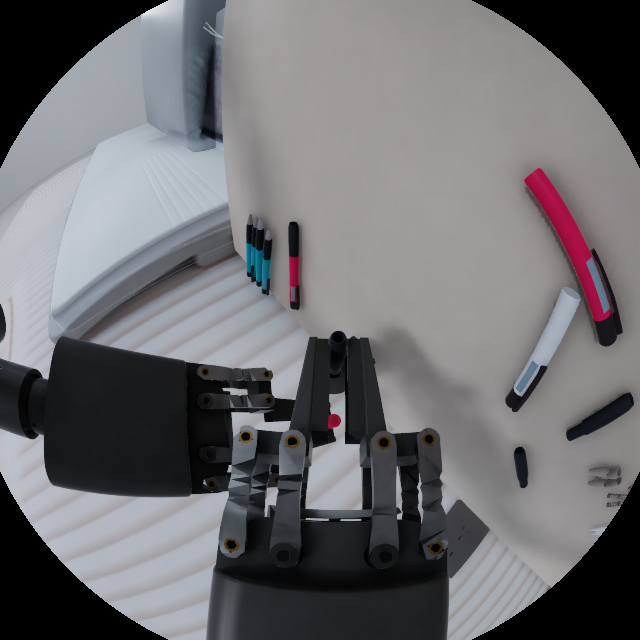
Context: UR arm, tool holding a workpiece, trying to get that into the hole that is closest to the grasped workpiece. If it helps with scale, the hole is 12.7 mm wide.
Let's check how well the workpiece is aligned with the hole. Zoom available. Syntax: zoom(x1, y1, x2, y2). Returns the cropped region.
zoom(290, 300, 390, 400)
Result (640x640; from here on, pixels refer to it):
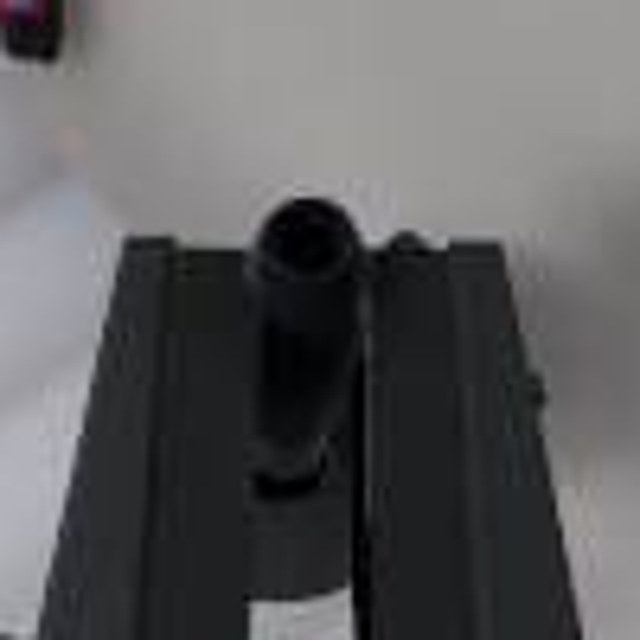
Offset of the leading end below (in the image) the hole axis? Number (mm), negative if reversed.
0
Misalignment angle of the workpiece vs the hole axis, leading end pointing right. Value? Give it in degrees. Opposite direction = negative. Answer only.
-1
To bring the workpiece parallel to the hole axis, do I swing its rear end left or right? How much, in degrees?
Left, 1°
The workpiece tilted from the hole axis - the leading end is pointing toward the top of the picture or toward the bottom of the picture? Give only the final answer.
Down
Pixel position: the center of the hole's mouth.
[281, 446]
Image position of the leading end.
[286, 446]
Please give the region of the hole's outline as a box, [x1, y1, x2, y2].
[225, 391, 336, 502]
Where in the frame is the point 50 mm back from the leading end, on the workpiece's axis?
[310, 242]
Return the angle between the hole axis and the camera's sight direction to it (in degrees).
5°
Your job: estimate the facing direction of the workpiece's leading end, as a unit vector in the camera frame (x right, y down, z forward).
[0.02, 0.52, 0.85]
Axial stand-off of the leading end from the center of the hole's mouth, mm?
Unclear from nearly end-on: about 0 to 9 mm. A side view would settle it.
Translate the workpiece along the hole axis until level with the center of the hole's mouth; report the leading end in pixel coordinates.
[285, 450]
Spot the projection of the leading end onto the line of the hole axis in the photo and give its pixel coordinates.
[282, 443]
